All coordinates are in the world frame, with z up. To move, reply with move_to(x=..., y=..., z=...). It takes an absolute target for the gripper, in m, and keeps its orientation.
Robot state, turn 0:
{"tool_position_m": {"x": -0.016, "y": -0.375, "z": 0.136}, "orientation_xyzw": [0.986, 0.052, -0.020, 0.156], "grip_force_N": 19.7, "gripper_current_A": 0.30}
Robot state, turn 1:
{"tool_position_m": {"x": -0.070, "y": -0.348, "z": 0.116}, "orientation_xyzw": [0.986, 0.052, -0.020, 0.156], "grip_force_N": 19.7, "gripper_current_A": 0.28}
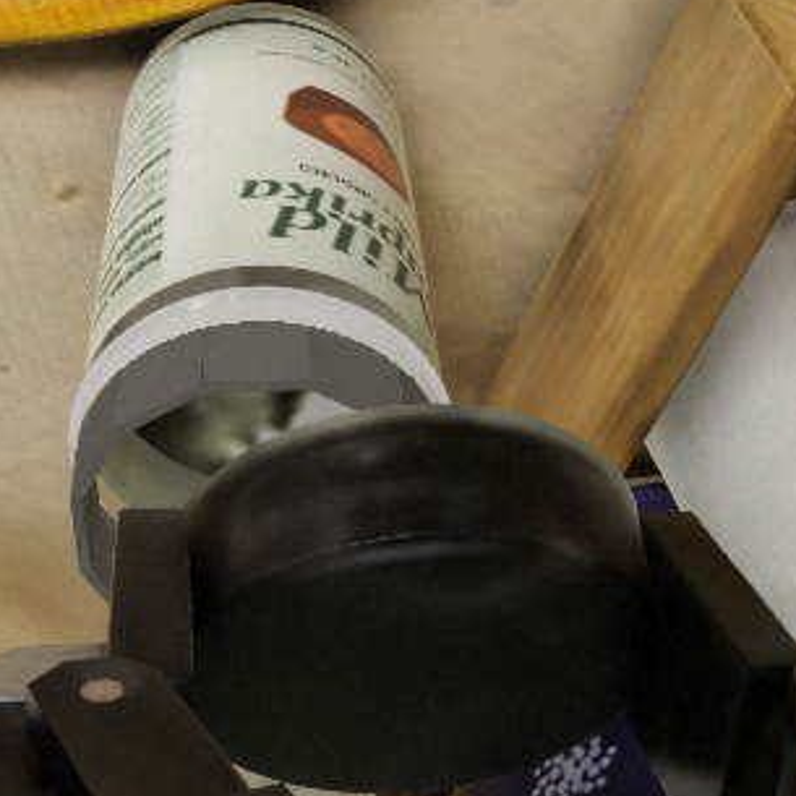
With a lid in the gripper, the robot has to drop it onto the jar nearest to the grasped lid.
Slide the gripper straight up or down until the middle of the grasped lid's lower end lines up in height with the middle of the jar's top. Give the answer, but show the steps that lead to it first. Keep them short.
Now at {"x": -0.070, "y": -0.348, "z": 0.116}
Move by {"x": 0.000, "y": 0.000, "z": -0.012}
x: -0.070 + 0.000 = -0.070
y: -0.348 + 0.000 = -0.348
z: 0.116 - 0.012 = 0.104
So: move_to(x=-0.070, y=-0.348, z=0.104)
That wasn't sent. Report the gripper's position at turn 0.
{"x": -0.016, "y": -0.375, "z": 0.136}
